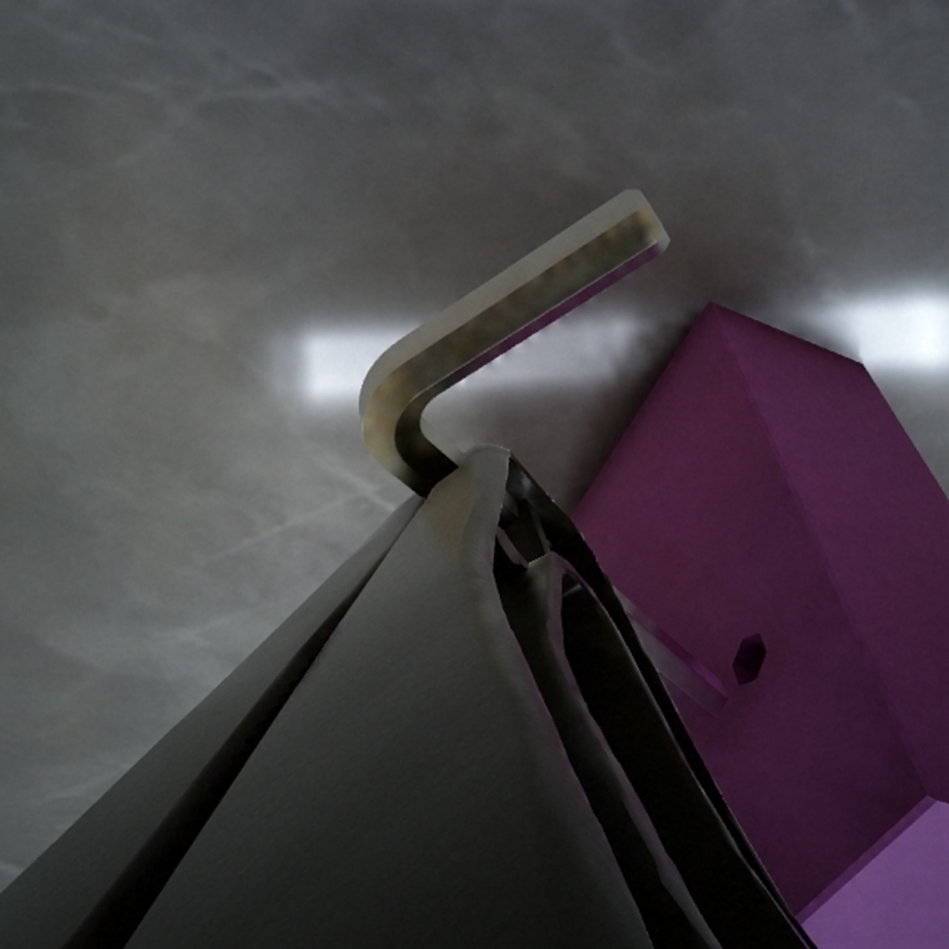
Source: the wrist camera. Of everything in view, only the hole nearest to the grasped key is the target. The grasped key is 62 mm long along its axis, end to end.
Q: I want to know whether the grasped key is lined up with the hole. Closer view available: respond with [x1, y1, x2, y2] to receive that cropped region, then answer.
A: [480, 580, 810, 910]
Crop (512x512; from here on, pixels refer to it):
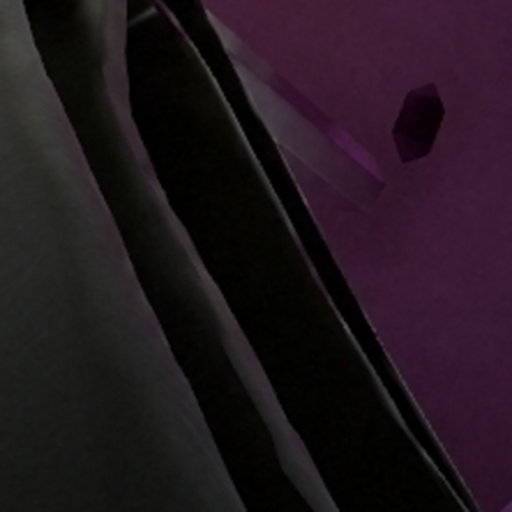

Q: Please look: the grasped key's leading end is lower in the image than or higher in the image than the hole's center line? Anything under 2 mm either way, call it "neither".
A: Lower

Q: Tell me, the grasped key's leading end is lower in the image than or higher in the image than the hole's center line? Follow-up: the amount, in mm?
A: 5.4 mm lower

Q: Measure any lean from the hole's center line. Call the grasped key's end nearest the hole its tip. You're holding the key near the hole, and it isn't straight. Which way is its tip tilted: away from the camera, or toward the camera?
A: away

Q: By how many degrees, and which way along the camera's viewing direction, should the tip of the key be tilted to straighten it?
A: 32° toward the camera

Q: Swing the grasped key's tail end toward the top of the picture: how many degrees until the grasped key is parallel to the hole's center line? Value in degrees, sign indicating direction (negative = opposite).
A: -13

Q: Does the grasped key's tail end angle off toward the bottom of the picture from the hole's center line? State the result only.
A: No

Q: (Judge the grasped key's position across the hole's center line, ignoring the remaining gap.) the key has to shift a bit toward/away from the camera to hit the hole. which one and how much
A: away, 0.8 mm

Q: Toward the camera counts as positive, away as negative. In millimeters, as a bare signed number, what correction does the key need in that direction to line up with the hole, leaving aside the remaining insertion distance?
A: -0.8
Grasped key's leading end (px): (357, 186)
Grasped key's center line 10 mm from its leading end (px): (297, 134)
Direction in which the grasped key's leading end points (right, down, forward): [0.53, 0.48, 0.70]
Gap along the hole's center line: 3.8 mm
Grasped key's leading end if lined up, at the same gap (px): (371, 108)
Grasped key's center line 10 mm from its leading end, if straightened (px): (229, 149)
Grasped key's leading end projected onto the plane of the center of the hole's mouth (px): (404, 200)
